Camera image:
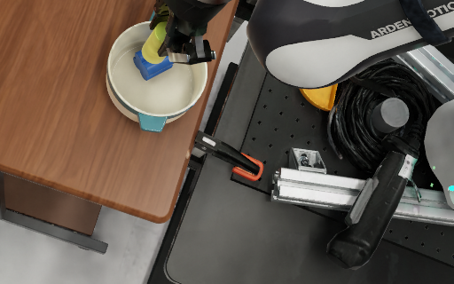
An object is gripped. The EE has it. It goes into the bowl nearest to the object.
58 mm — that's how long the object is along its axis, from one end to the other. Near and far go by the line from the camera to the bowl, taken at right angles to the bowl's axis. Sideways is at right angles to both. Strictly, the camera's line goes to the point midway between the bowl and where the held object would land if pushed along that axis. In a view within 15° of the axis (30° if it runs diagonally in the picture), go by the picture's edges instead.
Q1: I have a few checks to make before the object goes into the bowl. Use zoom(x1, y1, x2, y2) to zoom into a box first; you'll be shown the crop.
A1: zoom(50, 0, 260, 210)
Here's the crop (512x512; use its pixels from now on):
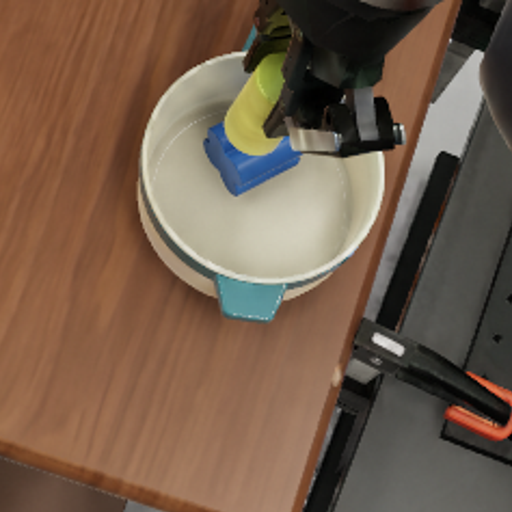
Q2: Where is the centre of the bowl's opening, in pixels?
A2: (265, 165)
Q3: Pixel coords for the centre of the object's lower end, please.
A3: (252, 128)
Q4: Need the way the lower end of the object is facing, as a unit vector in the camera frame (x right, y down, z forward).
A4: [-0.37, 0.30, 0.88]
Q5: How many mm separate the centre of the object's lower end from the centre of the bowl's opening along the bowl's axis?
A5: Can't tell exactly from this far: probably 0 to 73 mm. A closer look would settle it.
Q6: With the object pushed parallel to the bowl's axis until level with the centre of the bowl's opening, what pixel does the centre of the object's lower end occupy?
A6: (247, 140)
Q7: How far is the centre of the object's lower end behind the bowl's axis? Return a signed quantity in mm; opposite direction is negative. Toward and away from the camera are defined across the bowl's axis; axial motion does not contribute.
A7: 8
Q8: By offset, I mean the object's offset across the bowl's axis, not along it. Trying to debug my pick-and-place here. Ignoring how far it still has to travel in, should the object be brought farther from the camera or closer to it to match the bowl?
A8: Closer
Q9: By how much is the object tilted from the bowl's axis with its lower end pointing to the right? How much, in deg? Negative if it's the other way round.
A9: -5
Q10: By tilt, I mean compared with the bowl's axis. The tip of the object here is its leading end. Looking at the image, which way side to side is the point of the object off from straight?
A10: Left
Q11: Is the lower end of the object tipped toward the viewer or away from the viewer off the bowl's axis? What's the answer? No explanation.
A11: Toward
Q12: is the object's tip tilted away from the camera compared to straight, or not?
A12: no
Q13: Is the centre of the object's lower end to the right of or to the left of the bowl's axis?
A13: Left
